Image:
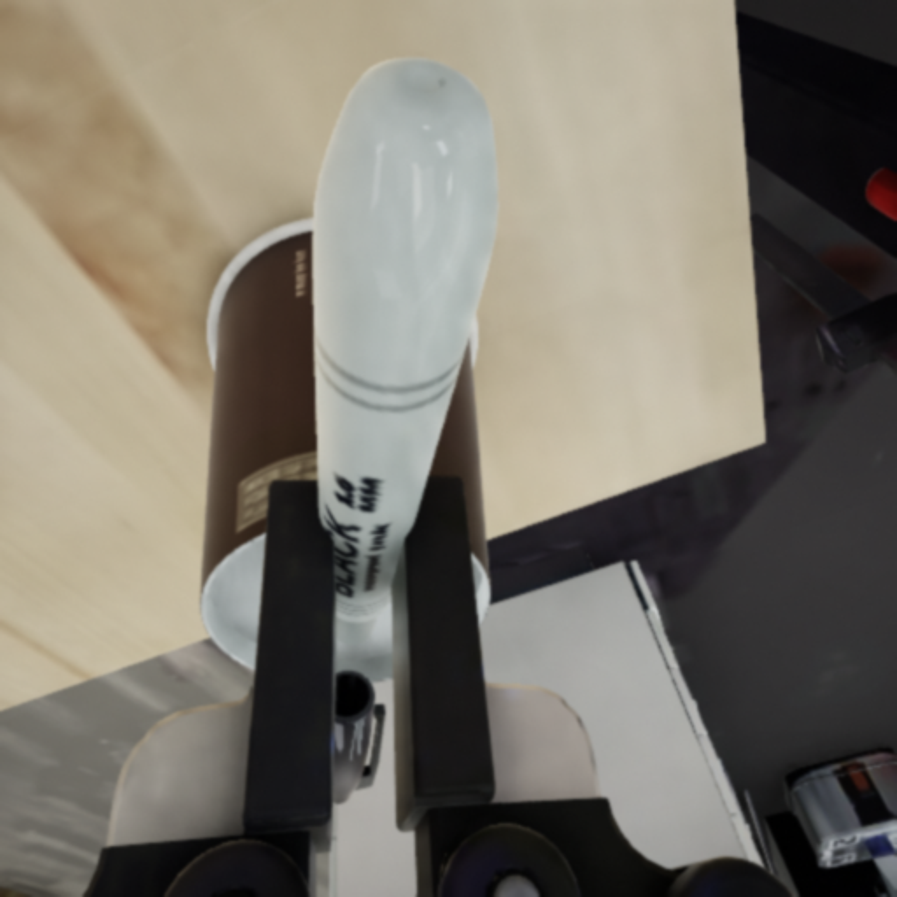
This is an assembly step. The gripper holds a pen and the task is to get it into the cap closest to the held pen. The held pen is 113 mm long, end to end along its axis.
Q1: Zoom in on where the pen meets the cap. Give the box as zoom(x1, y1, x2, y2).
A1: zoom(190, 460, 500, 770)
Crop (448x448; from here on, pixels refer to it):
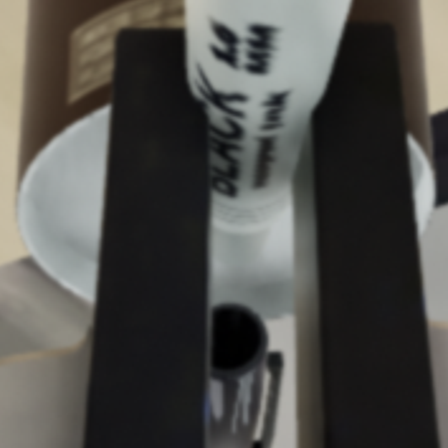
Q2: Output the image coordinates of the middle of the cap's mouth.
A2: (227, 338)
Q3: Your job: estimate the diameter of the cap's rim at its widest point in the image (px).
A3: 67
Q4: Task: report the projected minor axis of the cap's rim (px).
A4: 61
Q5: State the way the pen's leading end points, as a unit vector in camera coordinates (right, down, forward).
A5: [-0.16, 0.46, 0.88]
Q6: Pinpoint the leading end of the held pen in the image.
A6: (236, 232)
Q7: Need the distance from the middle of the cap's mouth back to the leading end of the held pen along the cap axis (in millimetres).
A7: 27.5
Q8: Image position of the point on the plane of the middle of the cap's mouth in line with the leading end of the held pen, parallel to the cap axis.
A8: (228, 337)
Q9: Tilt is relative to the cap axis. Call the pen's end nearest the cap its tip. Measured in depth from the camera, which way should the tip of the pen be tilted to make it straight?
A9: Toward the camera
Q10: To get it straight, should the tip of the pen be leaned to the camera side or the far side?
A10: Lean it 23° to the camera side.
